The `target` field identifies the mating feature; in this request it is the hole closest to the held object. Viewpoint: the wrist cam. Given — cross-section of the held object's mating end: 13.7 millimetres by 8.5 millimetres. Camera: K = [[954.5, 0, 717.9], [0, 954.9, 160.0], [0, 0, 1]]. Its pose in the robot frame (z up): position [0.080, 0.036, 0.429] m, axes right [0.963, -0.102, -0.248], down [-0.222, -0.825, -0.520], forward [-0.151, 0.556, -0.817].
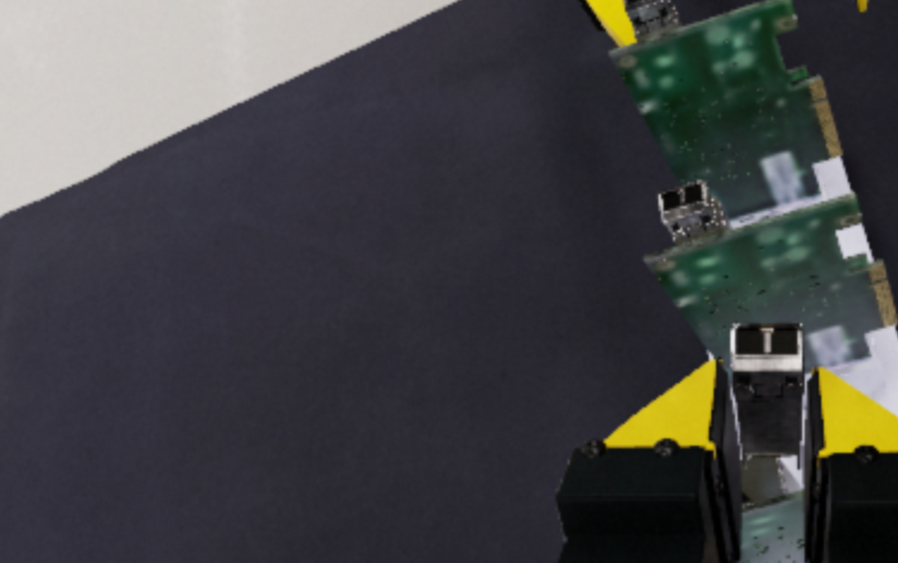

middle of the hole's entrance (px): [750, 479]
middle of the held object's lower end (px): [772, 453]
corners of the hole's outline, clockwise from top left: [719, 467], [773, 451], [782, 491], [727, 507]
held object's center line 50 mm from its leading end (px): [767, 359]
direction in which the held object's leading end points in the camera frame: [0.06, 0.61, 0.79]
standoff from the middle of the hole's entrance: 9.1 mm
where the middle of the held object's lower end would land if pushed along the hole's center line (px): [779, 463]
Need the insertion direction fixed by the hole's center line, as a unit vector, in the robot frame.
[0.00, 0.00, -1.00]
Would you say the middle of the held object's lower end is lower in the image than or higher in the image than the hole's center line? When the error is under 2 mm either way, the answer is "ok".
higher
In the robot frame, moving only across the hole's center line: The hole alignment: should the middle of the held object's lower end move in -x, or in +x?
-x
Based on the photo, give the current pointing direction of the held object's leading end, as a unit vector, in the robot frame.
[-0.20, -0.07, -0.98]
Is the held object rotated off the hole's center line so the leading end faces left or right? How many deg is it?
left, 10.8°
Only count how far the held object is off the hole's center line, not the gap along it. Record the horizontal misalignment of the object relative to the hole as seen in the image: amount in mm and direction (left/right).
7.3 mm right
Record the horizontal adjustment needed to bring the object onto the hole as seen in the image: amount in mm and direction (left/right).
7.3 mm left
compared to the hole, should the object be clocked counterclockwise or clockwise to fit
counterclockwise
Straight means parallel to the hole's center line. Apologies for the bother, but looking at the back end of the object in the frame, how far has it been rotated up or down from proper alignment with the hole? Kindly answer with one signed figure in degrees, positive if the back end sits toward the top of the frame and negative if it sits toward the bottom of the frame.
+5.0°
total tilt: 11.9°
